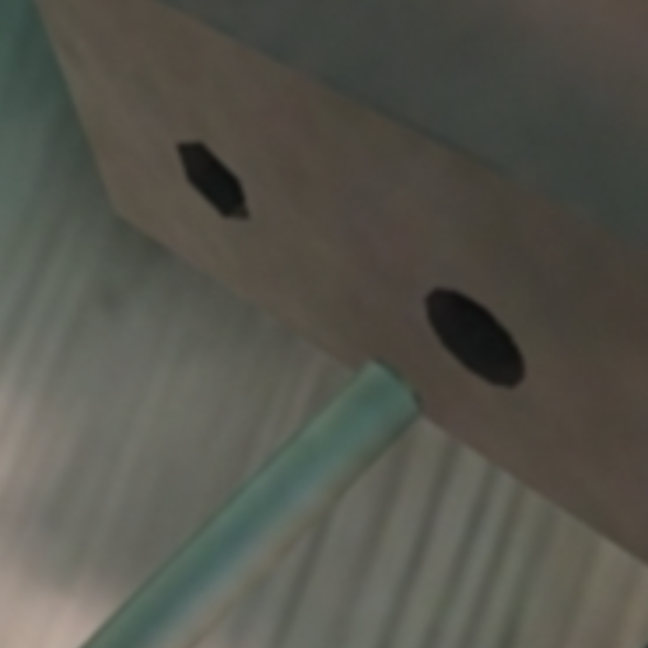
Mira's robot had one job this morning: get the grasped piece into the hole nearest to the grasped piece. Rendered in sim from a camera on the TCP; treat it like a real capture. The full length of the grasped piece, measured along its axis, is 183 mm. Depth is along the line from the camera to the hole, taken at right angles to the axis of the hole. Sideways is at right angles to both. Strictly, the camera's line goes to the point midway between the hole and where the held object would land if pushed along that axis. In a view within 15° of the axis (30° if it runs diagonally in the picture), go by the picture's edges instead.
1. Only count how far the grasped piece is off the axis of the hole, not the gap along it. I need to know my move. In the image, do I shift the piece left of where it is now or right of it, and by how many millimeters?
Right of it, 2 mm
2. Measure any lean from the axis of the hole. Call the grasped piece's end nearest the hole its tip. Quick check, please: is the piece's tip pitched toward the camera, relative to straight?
Yes
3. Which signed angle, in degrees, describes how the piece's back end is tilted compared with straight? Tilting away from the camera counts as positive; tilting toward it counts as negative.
+13°
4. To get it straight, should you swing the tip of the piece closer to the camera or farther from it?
farther
